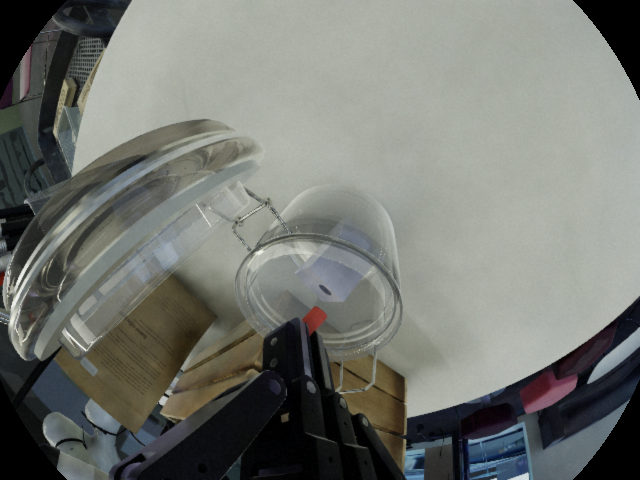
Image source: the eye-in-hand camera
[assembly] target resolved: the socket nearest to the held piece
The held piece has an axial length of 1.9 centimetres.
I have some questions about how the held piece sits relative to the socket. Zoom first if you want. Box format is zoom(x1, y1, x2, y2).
zoom(270, 260, 370, 360)
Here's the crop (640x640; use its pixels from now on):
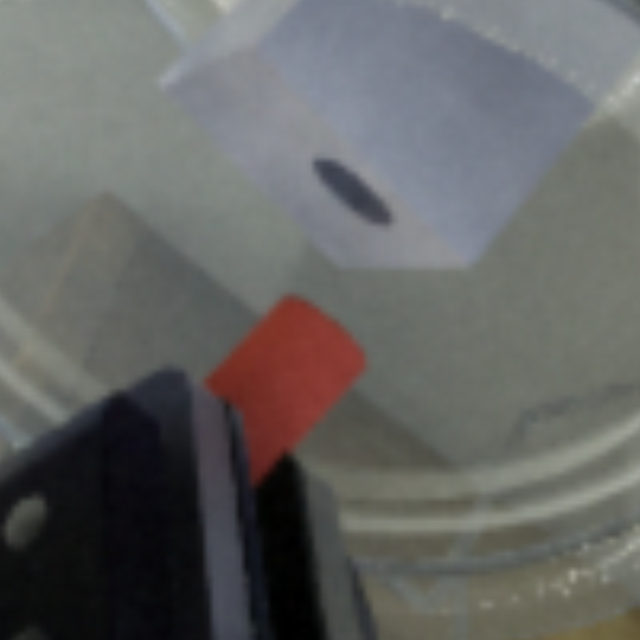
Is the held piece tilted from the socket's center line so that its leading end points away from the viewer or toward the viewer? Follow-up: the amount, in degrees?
0 degrees
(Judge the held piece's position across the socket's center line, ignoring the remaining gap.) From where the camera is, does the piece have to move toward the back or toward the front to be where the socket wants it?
back
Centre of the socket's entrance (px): (353, 192)
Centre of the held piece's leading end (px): (328, 328)
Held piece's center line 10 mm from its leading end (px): (252, 415)
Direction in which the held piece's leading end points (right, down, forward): [0.64, -0.65, 0.42]
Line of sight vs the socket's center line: 73 degrees
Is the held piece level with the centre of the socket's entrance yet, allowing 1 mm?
No
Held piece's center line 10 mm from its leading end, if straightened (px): (252, 415)
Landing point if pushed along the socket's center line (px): (438, 197)
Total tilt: 0 degrees
